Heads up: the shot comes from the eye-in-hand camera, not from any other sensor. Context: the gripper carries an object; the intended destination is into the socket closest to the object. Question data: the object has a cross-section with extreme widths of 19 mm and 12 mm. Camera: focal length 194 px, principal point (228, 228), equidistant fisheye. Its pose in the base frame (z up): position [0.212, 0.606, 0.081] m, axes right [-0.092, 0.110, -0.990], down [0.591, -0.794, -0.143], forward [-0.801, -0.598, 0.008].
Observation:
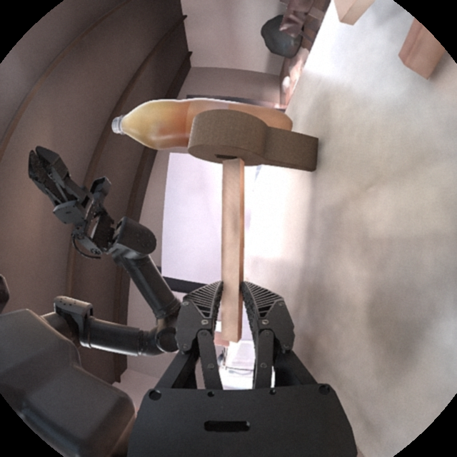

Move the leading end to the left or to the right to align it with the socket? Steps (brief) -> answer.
Leading end at (233, 161), socket at (226, 157)
Gap along the axis ≈ 3.0 mm
Pushed straight in, it lands at (234, 158)
Its miss has a component of 7.9 px to the right
Scale that way ≈ 0.98 px/mm
Offset = 7.9 / 0.98 = 8.1 mm
=> left
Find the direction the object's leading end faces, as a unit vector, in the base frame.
[-0.61, 0.78, 0.13]
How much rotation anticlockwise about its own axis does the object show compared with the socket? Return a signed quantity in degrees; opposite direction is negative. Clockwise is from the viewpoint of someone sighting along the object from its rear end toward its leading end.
+19
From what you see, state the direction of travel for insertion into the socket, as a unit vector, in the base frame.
[-0.49, 0.87, 0.00]
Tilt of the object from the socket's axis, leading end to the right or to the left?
left
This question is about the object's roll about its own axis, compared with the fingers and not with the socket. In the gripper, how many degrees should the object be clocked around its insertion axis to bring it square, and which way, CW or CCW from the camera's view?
26° CW
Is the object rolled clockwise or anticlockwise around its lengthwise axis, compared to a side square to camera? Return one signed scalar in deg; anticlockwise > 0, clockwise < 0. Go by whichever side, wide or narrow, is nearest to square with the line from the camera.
+24
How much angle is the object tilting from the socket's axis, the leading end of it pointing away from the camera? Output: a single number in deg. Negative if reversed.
+9
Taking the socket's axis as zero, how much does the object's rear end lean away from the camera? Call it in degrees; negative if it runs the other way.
-9
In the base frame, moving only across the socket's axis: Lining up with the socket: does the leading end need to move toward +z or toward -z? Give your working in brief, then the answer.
Move to the right ≈ -8.1 mm, along [-0.04, -0.03, -1.00]
Move further from the camera ≈ -1.7 mm, along [-0.87, -0.49, 0.05]
z: -8.1 × -1.0 + -1.7 × 0.05 = 8.0 mm
=> +z
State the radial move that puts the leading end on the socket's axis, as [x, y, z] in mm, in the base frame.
[1.8, 1.0, 8.0]
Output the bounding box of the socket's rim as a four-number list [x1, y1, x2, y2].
[214, 154, 237, 160]
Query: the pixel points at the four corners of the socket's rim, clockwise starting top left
(214, 154), (236, 156), (237, 160), (216, 157)
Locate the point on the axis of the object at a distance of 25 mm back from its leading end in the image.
(233, 184)
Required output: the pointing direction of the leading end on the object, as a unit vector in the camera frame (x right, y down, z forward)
[0.01, -1.00, 0.02]
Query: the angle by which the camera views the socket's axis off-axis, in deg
76
